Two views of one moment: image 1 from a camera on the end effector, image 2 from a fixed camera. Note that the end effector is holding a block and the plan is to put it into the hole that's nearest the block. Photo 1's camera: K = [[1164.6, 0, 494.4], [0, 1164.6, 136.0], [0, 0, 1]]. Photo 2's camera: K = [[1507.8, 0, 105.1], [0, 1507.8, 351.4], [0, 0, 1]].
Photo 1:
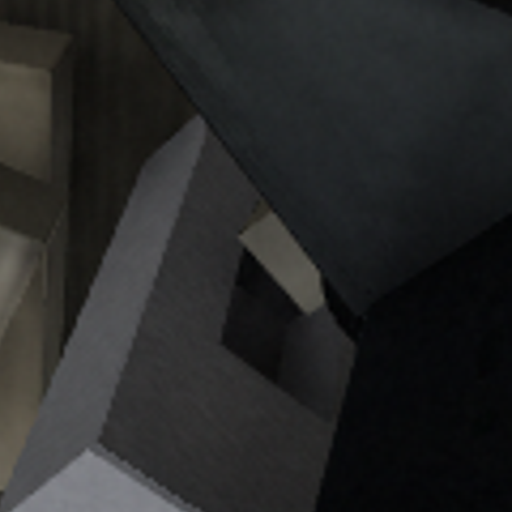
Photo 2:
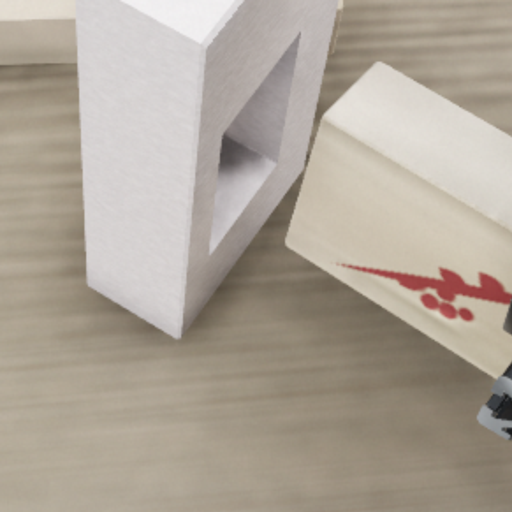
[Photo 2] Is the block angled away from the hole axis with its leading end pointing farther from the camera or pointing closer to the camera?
Farther

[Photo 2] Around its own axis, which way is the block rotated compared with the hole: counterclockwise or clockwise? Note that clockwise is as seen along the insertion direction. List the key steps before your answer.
Across its leading end, its midline runs from (300, 183) to (354, 128)
Matched to the hole, that would run from (299, 189) to (355, 122)
So it's rolled about 11° clockwise
So: Clockwise

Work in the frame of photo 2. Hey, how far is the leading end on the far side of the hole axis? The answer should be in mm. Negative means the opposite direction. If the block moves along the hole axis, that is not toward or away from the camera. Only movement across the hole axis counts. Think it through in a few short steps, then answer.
Photo 2: leading end at (327, 155), hole at (252, 150)
Photo 1: leading end at (298, 230), hole at (290, 306)
Let g be the gap along the axis, d the offset away from photo 2's camera, and s the offset downward in photo 2
s ≈ -4.6 mm
In photo 2 it looks 10.0 mm out along the axis: 0.97 g + 0.22 d = 10.0
In photo 1 it looks -7.9 mm across the axis (down is positive): -0.82 d + 0.57 s = -7.9
Solving: g = 8.8 mm, d = 6.4 mm
So: +6.4

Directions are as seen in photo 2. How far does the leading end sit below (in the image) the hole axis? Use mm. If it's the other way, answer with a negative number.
-4.6
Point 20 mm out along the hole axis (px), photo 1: (388, 228)
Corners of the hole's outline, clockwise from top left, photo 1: (255, 200), (348, 275), (331, 426), (219, 343)
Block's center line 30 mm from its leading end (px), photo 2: (504, 263)
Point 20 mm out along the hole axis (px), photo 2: (372, 217)
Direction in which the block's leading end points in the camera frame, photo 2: [-0.79, -0.54, 0.29]
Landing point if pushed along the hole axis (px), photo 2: (276, 127)
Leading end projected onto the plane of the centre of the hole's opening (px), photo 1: (257, 264)

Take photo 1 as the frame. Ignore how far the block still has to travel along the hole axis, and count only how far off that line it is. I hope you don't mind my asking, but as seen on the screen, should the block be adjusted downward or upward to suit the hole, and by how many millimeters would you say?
Downward, 7.9 mm

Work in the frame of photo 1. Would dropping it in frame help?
Yes
